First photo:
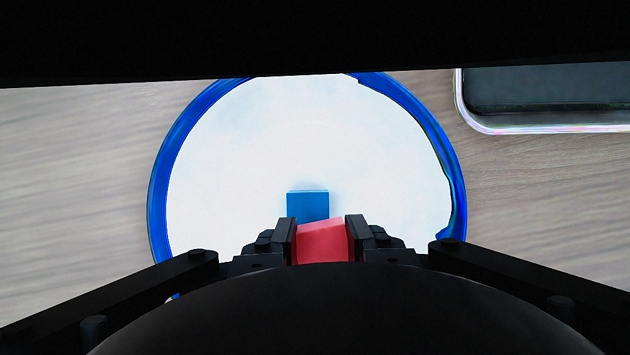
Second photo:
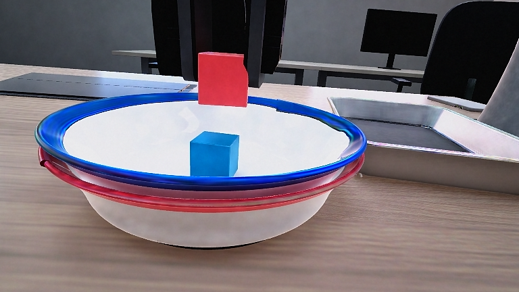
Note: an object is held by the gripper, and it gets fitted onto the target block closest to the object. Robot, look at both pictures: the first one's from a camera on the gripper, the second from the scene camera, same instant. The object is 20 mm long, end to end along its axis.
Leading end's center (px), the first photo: (323, 243)
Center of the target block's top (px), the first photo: (308, 213)
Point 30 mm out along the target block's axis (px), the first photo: (305, 222)
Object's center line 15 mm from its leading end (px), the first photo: (323, 251)
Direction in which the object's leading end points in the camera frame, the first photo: [0.01, -0.06, 1.00]
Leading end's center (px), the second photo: (224, 101)
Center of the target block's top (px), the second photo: (216, 137)
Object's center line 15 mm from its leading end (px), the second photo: (225, 66)
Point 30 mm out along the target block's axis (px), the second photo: (217, 77)
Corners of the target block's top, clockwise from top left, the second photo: (189, 141), (203, 130), (239, 134), (230, 146)
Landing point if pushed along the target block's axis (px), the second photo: (223, 145)
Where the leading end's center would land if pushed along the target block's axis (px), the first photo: (322, 235)
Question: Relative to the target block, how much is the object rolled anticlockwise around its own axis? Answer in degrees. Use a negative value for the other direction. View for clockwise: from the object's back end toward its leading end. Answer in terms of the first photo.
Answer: 10.4
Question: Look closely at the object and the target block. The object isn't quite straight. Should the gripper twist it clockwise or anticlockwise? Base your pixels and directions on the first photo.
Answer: clockwise
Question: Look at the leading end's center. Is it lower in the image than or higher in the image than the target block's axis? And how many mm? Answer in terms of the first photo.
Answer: 10.0 mm lower
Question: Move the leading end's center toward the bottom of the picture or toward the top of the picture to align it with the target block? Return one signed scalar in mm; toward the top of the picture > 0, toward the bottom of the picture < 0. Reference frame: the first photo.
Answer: 10.0
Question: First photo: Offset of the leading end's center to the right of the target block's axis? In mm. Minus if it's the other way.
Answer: 7.0
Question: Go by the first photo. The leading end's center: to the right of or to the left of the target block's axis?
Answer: Right
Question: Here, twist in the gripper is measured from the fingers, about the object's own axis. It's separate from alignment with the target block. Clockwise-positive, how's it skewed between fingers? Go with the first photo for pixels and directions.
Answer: -9.3°
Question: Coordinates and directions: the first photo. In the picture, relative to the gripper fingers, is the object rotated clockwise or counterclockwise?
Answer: It's rotated counterclockwise.
